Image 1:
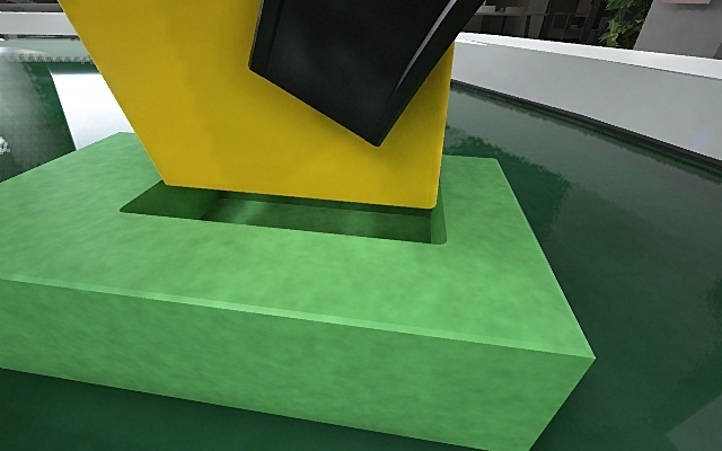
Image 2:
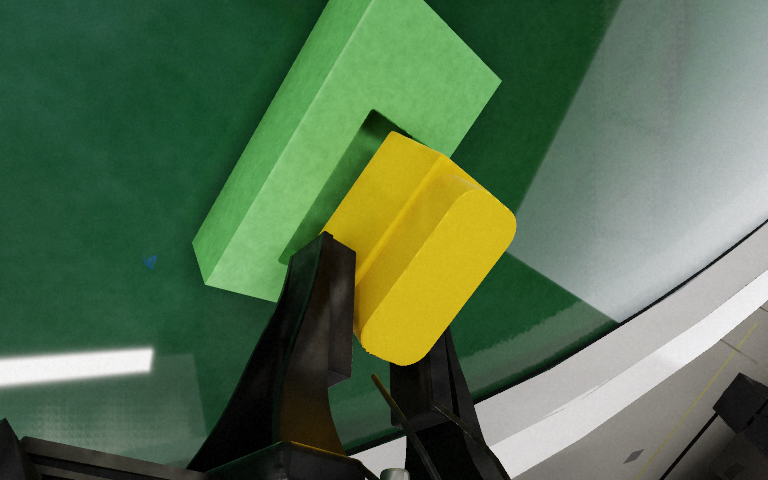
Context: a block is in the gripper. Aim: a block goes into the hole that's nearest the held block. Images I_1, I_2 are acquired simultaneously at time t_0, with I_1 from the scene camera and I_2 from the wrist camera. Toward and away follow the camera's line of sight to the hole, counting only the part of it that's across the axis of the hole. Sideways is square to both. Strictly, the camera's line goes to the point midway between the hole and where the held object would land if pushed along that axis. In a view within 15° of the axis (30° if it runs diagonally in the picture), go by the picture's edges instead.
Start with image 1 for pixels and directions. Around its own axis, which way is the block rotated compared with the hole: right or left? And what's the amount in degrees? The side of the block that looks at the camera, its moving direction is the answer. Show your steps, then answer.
Across its leading end, its midline runs from (200, 151) to (439, 166)
Matched to the hole, that would run from (195, 156) to (439, 160)
So it's rolled about 5° left
Final answer: 5° left
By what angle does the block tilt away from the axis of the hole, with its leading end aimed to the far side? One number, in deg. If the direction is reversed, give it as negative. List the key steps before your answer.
Leading end at (310, 158)
10 mm back along its center line: (302, 120)
If it were straight, that would be at (307, 118)
The difference has a component of 1.7 px to the near side
At about 1.29 px/mm, that's 1.7 / 1.29 = 1.3 mm
Its back end leans asin(1.3 / 10) = 7° that way, so its leading end points to the far side
Final answer: 7
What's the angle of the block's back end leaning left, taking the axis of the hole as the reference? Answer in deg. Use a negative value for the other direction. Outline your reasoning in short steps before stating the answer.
Leading end at (310, 158)
10 mm back along its center line: (302, 120)
If it were straight, that would be at (307, 118)
The difference has a component of 4.8 px left
At about 4.37 px/mm, that's 4.8 / 4.37 = 1.1 mm
Its back end leans asin(1.1 / 10) = 6° that way, so its leading end points right
Final answer: 6
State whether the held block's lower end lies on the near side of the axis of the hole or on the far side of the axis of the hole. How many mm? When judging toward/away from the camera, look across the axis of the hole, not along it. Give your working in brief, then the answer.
Image 1: leading end at (310, 158), hole at (299, 185)
Image 2: leading end at (373, 218), hole at (358, 205)
Let g be the gap along the axis, d the offset away from image 1's camera, and s the offset to the right in image 1
s ≈ 3.2 mm
In image 1 it looks 6.5 mm out along the axis: 0.89 g + 0.46 d - 0.01 s = 6.5
In image 2 it looks 0.6 mm across the axis (right is positive): 0.57 d - 0.82 s = 0.6
Solving: g = 4.4 mm, d = 5.7 mm
Final answer: 5.7 mm to the far side
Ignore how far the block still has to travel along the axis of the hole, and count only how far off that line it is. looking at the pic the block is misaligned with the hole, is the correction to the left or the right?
to the left
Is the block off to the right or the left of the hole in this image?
The right
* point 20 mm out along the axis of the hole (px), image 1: (290, 99)
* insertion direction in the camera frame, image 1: [-0.02, 0.82, 0.57]
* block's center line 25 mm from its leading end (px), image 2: (399, 243)
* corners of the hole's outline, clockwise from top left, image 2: (372, 107), (435, 151), (346, 284), (276, 261)
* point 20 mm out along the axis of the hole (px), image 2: (381, 229)
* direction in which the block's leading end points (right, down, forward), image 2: [-0.39, -0.39, 0.83]
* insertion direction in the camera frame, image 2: [-0.47, -0.50, 0.73]
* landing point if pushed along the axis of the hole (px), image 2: (368, 213)
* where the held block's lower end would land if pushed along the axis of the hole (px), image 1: (311, 174)
